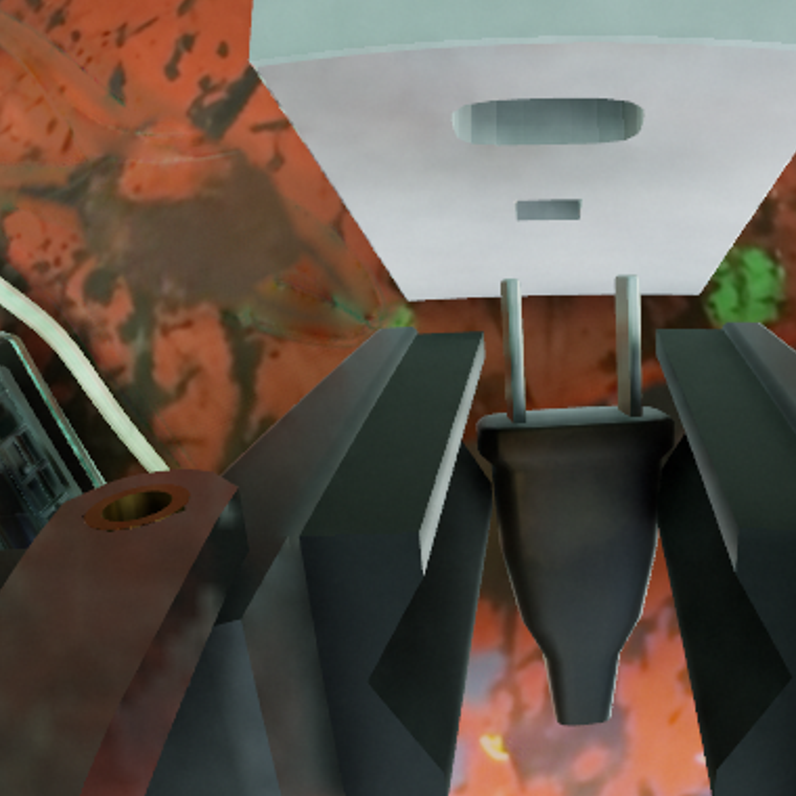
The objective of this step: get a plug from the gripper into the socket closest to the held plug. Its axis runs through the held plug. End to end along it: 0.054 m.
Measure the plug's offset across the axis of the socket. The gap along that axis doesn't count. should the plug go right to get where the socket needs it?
no

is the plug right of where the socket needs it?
yes

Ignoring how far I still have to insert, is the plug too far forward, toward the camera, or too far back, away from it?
It's too far forward.

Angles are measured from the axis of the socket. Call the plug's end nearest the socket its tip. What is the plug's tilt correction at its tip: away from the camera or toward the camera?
The tip needs 15.0° away from the camera.
